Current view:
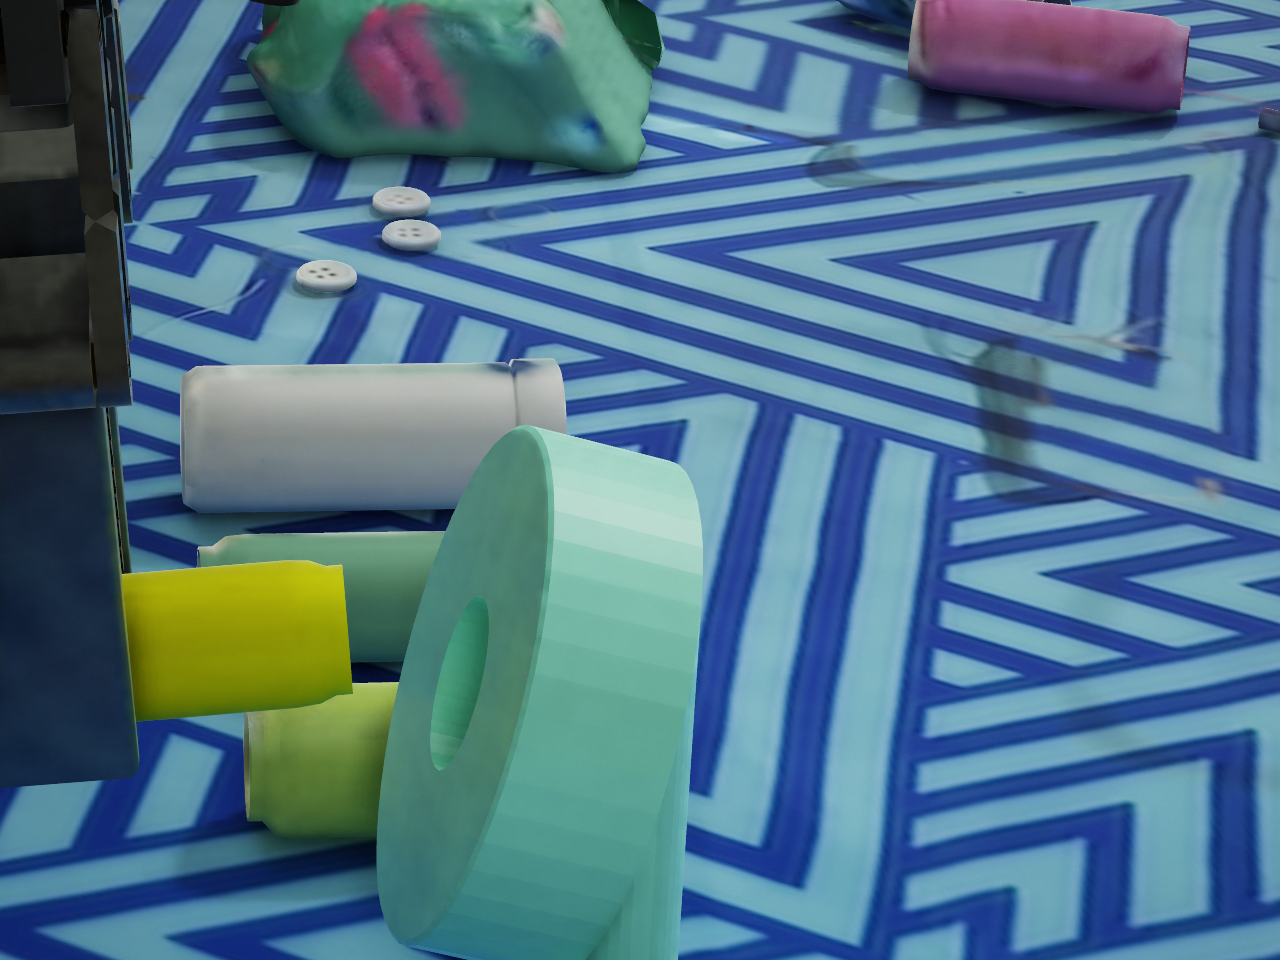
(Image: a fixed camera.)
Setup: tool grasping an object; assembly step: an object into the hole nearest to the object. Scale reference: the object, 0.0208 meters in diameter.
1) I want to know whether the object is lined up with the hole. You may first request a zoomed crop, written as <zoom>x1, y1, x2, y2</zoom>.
<zoom>70, 340, 660, 930</zoom>
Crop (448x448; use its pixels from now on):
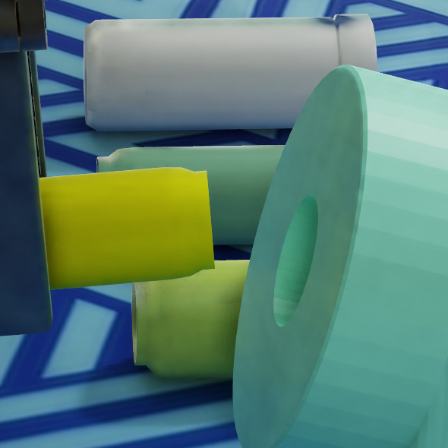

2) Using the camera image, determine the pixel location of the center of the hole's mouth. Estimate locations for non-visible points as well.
x=295, y=260

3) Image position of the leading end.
x=210, y=219

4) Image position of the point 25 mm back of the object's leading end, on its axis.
x=75, y=231

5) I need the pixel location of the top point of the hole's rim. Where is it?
x=311, y=194

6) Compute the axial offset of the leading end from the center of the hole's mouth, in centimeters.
1.64 cm

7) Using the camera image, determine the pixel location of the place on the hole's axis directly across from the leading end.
x=211, y=240

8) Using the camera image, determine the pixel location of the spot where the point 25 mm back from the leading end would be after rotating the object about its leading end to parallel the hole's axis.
x=80, y=188

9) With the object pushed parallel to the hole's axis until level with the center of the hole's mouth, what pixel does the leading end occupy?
x=294, y=239

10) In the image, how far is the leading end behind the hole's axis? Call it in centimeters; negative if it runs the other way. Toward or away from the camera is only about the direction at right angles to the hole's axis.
0.45

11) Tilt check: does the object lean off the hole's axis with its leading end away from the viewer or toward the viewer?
toward

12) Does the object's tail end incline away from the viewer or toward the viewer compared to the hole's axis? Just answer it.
away

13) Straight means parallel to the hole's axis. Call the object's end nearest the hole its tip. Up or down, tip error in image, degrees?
Up 18°

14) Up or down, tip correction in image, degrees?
Down 18°

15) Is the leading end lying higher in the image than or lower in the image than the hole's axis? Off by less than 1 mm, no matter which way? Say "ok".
higher

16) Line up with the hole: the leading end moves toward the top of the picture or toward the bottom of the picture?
down
